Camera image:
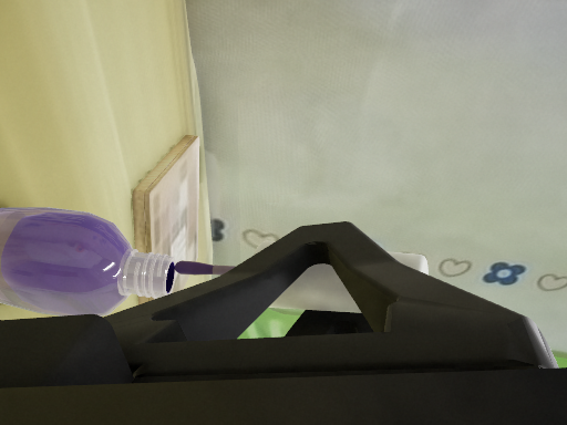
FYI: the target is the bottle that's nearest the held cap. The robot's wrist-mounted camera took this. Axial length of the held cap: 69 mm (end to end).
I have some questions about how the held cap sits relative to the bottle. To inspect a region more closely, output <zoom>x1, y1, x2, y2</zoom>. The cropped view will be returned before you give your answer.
<zoom>130, 200, 250, 320</zoom>
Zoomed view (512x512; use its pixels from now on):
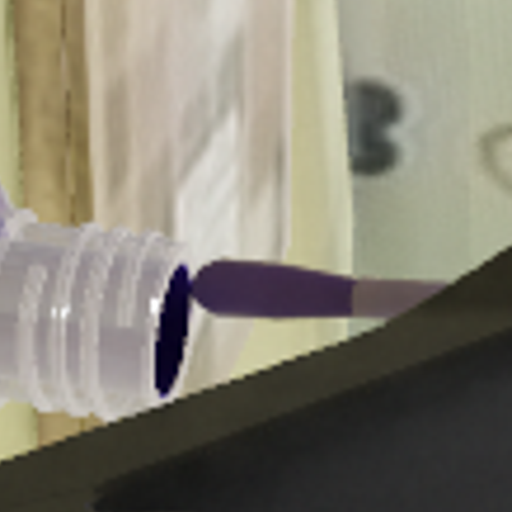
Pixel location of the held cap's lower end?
(203, 285)
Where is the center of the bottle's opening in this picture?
(174, 330)
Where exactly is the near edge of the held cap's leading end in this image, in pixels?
(185, 283)
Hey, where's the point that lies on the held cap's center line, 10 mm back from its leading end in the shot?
(329, 295)
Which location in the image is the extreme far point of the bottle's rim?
(190, 331)
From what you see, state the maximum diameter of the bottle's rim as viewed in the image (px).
134
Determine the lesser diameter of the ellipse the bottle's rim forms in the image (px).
33
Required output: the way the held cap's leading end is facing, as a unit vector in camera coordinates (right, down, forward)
[-0.91, -0.02, 0.41]
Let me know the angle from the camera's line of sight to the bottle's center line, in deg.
76
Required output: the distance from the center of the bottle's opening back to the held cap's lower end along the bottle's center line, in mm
2.0
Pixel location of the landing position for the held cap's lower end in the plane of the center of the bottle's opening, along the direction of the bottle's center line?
(174, 282)
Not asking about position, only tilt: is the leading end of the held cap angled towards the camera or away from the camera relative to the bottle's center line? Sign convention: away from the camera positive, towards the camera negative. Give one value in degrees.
22
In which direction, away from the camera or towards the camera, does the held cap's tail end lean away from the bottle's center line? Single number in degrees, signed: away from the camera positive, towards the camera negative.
-22
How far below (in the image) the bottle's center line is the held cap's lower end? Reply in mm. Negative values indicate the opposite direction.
-3.2
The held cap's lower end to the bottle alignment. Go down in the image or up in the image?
down
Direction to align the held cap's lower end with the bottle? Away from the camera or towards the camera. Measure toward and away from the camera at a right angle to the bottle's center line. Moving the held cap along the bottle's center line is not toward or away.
away
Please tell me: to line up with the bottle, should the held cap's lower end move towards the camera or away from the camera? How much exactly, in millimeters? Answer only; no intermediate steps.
1.9 mm away
